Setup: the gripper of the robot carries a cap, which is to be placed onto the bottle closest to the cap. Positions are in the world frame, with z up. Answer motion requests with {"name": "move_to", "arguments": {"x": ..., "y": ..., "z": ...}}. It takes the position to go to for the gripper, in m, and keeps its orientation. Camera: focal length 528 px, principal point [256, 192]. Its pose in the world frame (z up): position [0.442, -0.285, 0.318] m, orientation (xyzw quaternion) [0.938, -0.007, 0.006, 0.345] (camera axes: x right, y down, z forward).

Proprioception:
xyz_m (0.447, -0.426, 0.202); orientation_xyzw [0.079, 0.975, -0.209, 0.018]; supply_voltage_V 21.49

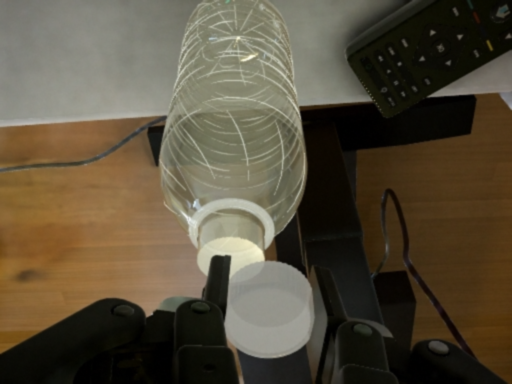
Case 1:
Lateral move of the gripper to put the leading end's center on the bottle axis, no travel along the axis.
{"name": "move_to", "arguments": {"x": 0.434, "y": -0.426, "z": 0.202}}
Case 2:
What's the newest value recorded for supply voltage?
21.49 V
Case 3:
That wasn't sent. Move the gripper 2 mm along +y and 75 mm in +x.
{"name": "move_to", "arguments": {"x": 0.522, "y": -0.424, "z": 0.202}}
